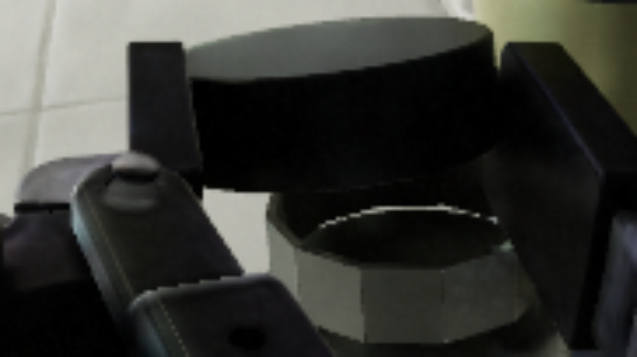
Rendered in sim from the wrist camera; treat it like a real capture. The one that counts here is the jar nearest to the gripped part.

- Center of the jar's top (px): [406, 196]
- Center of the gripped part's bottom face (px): [329, 149]
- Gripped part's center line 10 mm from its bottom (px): [321, 77]
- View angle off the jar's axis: 61.2 deg
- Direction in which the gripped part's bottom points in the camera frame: [0.14, 0.97, 0.21]
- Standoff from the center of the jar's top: 9.3 mm
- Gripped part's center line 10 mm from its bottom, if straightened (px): [323, 81]
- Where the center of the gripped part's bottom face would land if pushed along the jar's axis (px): [334, 209]

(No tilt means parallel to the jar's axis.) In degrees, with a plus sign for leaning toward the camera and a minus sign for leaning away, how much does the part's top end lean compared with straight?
-12.8°

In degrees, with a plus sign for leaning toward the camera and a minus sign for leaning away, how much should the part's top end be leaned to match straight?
+12.8°

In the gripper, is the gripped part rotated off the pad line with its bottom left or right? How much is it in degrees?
8.1 deg right

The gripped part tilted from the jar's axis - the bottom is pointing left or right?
Right
